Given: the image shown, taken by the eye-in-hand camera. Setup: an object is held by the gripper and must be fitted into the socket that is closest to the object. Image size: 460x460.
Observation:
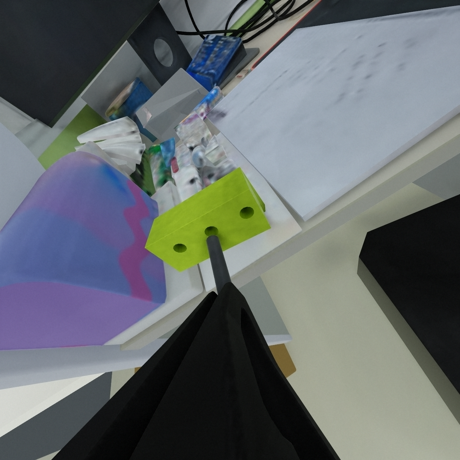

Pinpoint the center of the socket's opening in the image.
[211, 231]
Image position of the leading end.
[212, 239]
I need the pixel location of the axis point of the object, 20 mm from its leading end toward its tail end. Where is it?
[218, 261]
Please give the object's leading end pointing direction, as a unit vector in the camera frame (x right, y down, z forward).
[-0.25, -0.67, 0.70]
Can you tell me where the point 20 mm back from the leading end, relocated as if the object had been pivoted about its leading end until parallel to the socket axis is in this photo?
[213, 261]
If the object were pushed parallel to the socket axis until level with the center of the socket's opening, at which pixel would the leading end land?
[212, 236]
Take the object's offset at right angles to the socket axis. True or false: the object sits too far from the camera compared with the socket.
True
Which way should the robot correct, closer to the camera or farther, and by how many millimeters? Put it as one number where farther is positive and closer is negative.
-4 mm
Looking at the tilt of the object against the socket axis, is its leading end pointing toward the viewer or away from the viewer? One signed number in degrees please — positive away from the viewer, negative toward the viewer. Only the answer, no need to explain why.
-2
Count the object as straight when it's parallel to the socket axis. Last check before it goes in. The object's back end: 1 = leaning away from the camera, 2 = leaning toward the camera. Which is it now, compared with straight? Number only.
1
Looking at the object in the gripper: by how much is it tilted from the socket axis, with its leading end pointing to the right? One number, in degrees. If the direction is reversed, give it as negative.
-8
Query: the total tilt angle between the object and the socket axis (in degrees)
8°
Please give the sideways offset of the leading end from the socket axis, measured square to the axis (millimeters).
4 mm
